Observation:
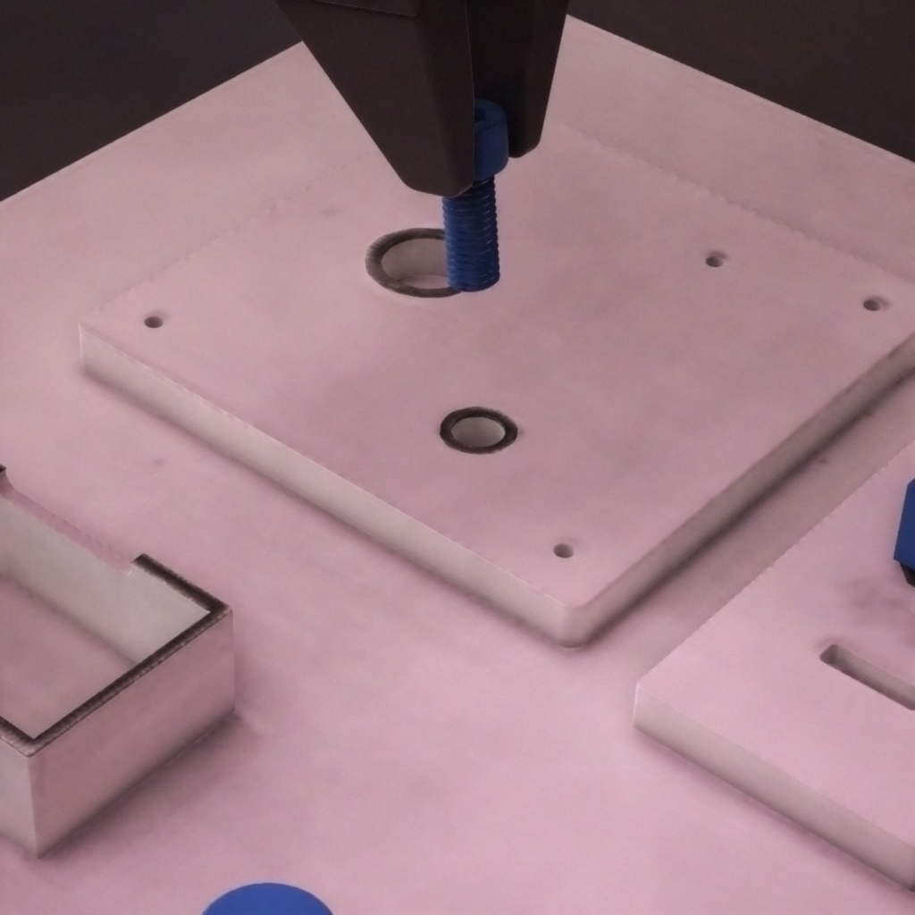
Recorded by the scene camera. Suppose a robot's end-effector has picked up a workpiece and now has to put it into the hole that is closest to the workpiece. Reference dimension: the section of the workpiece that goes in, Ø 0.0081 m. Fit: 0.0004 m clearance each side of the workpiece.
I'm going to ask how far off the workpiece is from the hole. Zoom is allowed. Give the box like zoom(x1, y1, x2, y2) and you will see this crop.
zoom(260, 90, 770, 600)
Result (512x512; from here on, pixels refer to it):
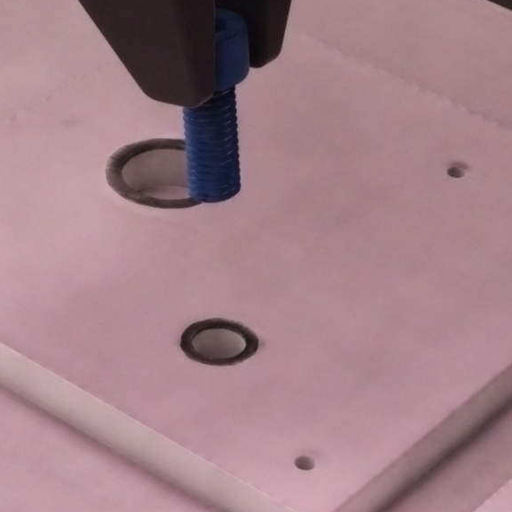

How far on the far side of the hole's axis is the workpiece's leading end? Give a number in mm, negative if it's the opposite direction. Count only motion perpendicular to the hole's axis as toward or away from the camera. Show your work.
Lower end at [214, 191], hole at [219, 341]
Gap along the axis ≈ 34.2 mm
Pushed straight in, it lands at [205, 364]
Its miss has a component of 23.7 px closer to the camera
Scale that way ≈ 3.8 px/mm
Offset = 23.7 / 3.8 = 6.2 mm
Answer: -6.2

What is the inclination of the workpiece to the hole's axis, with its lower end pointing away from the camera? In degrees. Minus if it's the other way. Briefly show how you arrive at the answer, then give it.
Lower end at [214, 191]
10 mm back along its center line: [211, 133]
If it were straight, that would be at [217, 136]
The difference has a component of 3.4 px farther from the camera
At about 3.65 px/mm, that's 3.4 / 3.65 = 0.9 mm
Its back end leans asin(0.9 / 10) = 5° that way, so its lower end points closer to the camera
Answer: -5

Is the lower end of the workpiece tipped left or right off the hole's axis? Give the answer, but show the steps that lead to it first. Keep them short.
Lower end at [214, 191]
10 mm back along its center line: [211, 133]
If it were straight, that would be at [217, 136]
The difference has a component of 6.7 px left
At about 6.59 px/mm, that's 6.7 / 6.59 = 1.0 mm
Its back end leans asin(1.0 / 10) = 6° that way, so its lower end points right
Answer: Right
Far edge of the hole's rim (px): [220, 325]
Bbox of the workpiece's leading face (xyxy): [188, 178, 241, 204]
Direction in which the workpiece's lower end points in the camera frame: [0.06, 0.84, 0.55]
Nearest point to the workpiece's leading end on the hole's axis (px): [228, 169]
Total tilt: 8°
